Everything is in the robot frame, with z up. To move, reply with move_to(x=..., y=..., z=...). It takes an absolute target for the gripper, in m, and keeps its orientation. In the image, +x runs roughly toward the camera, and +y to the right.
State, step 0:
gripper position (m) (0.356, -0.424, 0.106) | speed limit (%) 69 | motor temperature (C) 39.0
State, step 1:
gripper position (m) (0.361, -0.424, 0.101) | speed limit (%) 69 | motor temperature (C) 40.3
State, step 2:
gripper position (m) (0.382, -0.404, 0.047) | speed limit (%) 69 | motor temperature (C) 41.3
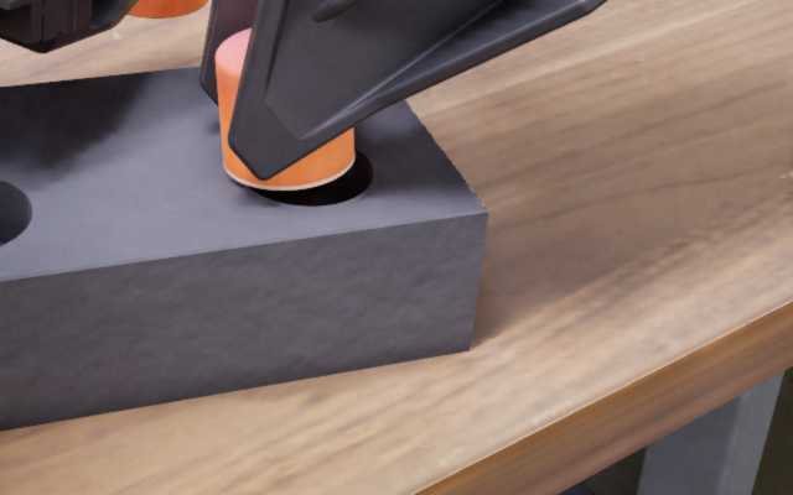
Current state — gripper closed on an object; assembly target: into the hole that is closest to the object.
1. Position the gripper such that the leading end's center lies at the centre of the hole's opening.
move_to(x=0.382, y=-0.400, z=0.045)
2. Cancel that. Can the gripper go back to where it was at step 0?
move_to(x=0.356, y=-0.424, z=0.106)
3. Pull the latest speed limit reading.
69%
